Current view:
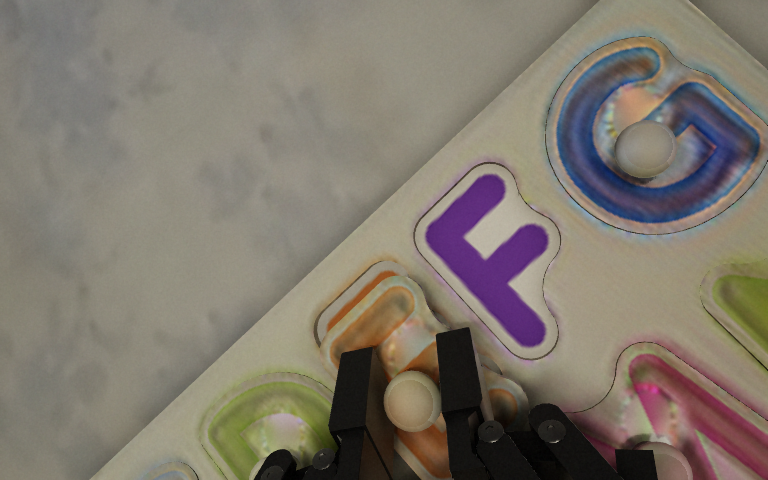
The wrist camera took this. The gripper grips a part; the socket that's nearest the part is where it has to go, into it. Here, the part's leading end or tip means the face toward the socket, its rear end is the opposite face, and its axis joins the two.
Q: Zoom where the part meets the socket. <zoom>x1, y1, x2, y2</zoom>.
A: <zoom>240, 40, 680, 480</zoom>
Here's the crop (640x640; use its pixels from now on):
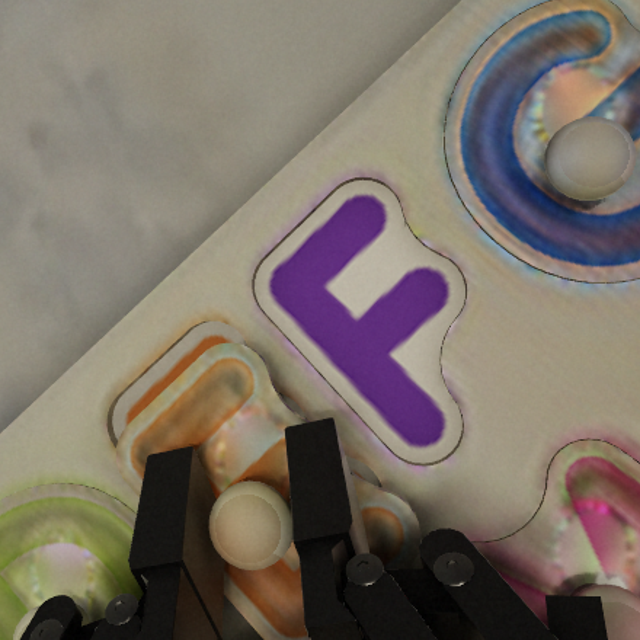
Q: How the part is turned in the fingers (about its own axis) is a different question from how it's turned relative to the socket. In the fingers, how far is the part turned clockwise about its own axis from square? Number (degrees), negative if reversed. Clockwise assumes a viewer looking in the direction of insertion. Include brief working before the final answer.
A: Across its leading end, its midline runs from [168, 388] to [367, 602]
Square in the fingers, that would run from [233, 351] to [296, 637]
So it's rolled about 32° counterclockwise
So: -32
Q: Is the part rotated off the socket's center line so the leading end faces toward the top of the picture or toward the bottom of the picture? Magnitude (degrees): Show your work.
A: Leading end at [263, 490]
10 mm back along its center line: [253, 499]
If it were straight, that would be at [253, 503]
The difference has a component of 4.1 px toward the top of the picture
At about 6.78 px/mm, that's 4.1 / 6.78 = 0.6 mm
Its rear end leans asin(0.6 / 10) = 3° that way, so its leading end points toward the bottom of the picture
So: 3 degrees down
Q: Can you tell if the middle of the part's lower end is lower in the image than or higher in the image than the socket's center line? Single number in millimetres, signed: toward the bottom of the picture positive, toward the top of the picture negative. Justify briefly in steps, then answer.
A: Leading end at [263, 490], socket at [239, 459]
Gap along the axis ≈ 8.4 mm
Pushed straight in, it lands at [271, 480]
Its miss has a component of 20.3 px toward the bottom of the picture
Scale that way ≈ 5.84 px/mm
Offset = 20.3 / 5.84 = 3.5 mm
So: 3.5
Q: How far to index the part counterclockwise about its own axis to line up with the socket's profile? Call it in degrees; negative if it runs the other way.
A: -1
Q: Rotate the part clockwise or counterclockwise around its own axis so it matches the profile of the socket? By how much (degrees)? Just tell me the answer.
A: 1 degree clockwise
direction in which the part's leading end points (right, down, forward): [0.22, 0.11, 0.97]
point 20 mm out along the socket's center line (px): [214, 480]
